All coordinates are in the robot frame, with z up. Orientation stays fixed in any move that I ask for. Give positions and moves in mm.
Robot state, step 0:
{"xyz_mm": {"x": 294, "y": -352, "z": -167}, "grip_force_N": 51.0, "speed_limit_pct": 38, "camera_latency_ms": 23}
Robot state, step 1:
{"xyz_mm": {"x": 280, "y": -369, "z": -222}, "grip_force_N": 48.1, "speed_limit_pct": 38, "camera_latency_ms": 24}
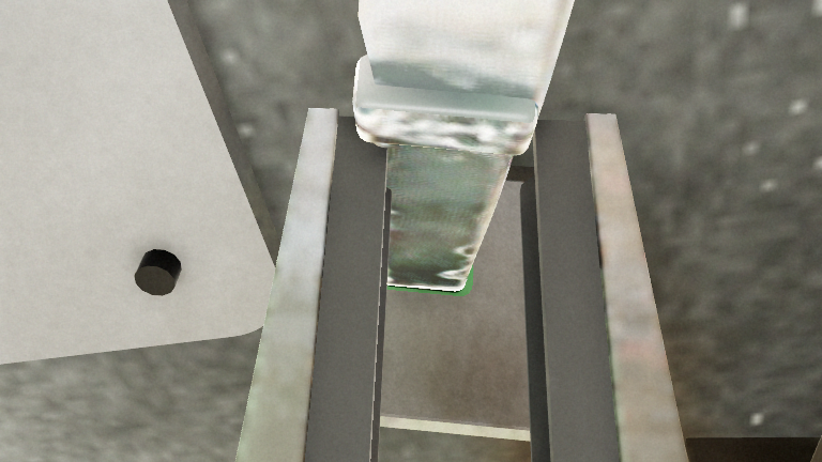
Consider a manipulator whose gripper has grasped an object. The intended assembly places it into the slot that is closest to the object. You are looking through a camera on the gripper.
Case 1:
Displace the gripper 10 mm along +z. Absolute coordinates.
{"x": 280, "y": -369, "z": -212}
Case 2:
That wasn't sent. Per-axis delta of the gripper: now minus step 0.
{"x": -14, "y": -17, "z": -55}
